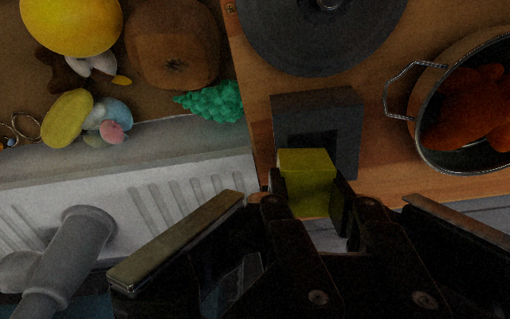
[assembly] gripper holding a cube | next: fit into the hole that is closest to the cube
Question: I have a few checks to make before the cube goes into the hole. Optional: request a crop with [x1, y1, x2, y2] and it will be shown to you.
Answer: [230, 90, 380, 240]
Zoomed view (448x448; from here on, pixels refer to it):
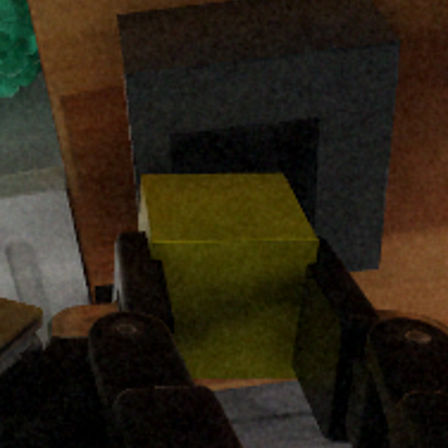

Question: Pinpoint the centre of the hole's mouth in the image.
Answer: (244, 188)

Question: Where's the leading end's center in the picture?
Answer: (207, 237)

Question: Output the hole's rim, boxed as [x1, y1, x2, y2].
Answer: [168, 117, 319, 252]

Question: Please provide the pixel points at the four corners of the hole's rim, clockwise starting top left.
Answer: (168, 134), (319, 117), (314, 237), (178, 252)

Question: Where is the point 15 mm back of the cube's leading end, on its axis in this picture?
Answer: (218, 274)

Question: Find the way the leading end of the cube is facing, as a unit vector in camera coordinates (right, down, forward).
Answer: [0.00, -0.45, 0.89]

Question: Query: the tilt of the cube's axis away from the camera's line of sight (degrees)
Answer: 29.9°

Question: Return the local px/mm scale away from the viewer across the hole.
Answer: 3.7

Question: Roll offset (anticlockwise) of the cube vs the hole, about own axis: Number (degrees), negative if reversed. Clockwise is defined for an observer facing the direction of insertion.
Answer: -7.1

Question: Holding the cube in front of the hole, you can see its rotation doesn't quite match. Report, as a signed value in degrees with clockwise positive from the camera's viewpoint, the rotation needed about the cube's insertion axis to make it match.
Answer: -7.1 degrees

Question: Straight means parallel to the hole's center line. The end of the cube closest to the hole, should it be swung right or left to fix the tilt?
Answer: It should be swung right.

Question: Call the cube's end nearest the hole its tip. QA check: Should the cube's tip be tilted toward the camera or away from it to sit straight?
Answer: The tip should be tilted 8.6° toward the camera.

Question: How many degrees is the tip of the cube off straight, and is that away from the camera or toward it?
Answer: 8.6°, away from the camera
